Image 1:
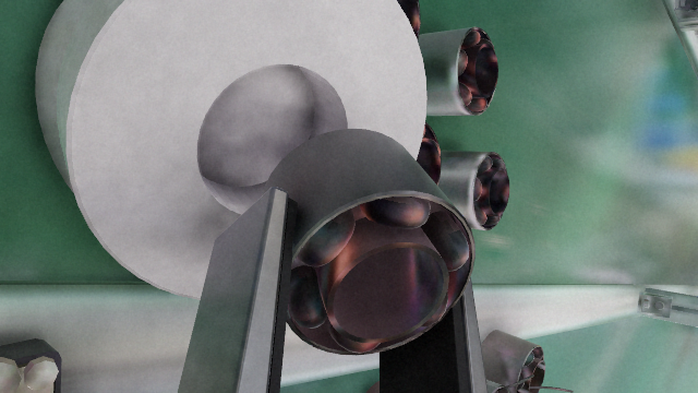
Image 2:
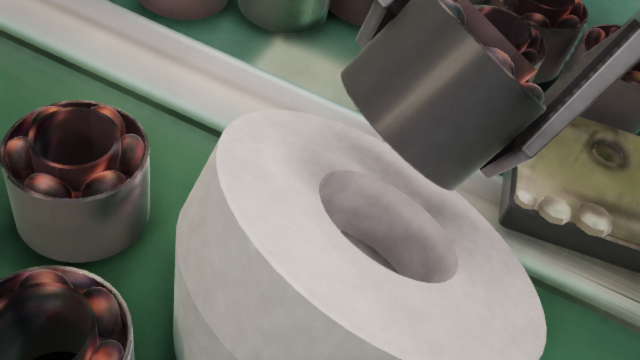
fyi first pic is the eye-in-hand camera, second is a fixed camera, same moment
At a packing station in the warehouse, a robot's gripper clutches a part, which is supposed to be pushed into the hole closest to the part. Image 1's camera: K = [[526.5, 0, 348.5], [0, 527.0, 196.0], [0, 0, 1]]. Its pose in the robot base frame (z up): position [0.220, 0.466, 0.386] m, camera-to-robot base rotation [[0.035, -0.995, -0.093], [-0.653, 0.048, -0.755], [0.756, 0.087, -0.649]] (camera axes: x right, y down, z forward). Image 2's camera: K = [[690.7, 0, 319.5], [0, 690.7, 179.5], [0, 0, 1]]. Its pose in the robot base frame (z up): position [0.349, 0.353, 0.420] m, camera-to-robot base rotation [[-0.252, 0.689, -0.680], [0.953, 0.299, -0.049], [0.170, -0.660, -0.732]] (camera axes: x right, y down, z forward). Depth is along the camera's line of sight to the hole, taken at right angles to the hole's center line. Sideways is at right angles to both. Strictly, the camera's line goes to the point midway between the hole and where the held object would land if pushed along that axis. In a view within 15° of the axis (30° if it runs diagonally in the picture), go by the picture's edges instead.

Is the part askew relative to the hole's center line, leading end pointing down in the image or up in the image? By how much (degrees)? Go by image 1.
12° up
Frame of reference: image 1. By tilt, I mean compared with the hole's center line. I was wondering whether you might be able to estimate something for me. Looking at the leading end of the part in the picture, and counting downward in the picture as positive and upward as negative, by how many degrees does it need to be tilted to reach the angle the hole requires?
+12°
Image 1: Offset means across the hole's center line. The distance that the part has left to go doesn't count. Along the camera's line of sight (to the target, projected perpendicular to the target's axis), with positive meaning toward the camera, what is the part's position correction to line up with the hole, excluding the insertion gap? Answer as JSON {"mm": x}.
{"mm": 14}
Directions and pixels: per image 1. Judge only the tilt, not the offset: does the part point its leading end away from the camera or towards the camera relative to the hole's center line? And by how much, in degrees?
8° away
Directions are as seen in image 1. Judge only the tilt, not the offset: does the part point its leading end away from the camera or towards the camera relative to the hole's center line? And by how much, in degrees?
8° away
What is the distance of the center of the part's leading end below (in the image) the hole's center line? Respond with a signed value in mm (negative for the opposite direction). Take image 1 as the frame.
1
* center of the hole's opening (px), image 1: [277, 145]
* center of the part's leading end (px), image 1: [343, 205]
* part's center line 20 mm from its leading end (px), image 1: [365, 248]
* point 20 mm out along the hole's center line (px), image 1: [309, 173]
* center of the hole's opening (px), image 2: [389, 222]
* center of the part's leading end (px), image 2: [398, 130]
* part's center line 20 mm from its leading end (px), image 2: [452, 79]
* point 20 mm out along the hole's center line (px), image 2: [429, 169]
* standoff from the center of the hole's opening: 22 mm
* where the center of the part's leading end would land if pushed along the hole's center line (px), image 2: [357, 190]
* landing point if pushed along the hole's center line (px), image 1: [306, 173]
